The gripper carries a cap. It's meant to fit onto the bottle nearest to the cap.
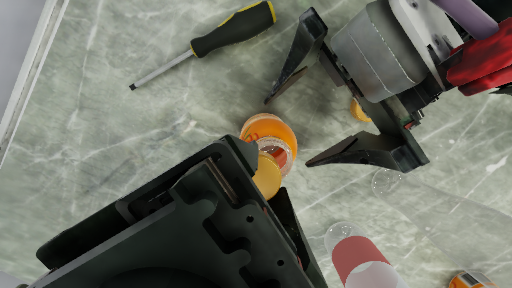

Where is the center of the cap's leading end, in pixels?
(255, 173)

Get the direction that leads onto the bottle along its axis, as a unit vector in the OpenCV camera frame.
[-0.01, -0.23, 0.97]

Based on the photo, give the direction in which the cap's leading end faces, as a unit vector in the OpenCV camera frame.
[-0.05, -0.20, 0.98]

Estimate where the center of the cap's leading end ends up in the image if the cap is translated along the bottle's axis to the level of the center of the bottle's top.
(255, 171)

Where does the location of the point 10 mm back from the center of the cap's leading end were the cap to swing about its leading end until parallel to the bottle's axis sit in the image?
(255, 178)

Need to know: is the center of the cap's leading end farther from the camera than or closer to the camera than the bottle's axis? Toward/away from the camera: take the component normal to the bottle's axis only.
farther

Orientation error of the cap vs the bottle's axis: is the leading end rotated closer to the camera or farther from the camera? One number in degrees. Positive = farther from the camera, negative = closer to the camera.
+1.4

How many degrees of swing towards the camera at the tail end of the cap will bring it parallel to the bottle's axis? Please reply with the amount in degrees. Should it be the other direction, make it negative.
-1.4

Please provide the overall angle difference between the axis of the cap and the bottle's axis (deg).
2.7

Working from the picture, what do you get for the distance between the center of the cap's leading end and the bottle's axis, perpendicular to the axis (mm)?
15.6
